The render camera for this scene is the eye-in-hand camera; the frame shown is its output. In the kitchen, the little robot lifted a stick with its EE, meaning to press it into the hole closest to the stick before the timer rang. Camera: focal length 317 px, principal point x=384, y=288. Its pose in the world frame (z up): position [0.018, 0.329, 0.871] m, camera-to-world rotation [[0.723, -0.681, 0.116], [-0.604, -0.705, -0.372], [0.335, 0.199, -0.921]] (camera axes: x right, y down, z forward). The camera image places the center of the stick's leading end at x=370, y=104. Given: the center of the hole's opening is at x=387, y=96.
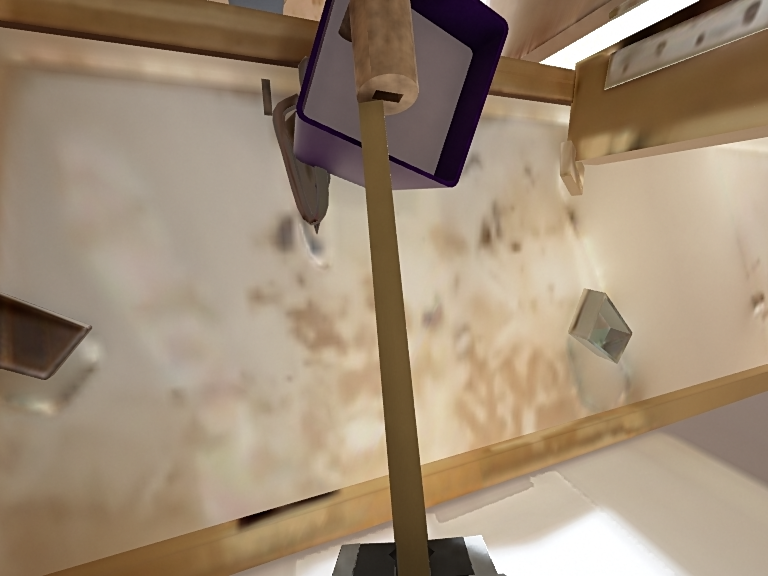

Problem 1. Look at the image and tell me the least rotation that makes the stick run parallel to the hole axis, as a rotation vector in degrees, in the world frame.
[7, -5, 3]

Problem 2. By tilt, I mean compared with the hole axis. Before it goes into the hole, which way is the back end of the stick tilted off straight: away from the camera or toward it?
The back end is tilted 9° toward the camera.

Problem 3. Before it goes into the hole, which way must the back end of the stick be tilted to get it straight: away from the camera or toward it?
The back end must be tilted 9° away from the camera.

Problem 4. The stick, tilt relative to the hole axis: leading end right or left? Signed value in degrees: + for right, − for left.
-1

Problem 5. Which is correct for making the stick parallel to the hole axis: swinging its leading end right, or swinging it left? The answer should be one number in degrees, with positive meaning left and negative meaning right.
-1

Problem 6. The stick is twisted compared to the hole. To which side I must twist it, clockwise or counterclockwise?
Clockwise

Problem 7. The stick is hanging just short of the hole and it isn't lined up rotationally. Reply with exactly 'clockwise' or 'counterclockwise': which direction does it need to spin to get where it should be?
clockwise

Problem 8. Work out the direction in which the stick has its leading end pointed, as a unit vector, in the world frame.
[0.62, 0.65, -0.43]
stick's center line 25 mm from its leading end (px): x=376, y=164
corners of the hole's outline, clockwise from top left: x=375, y=89, x=403, y=94, x=398, y=102, x=371, y=98
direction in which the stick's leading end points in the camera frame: [-0.09, -0.97, 0.23]
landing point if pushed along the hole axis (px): x=370, y=98
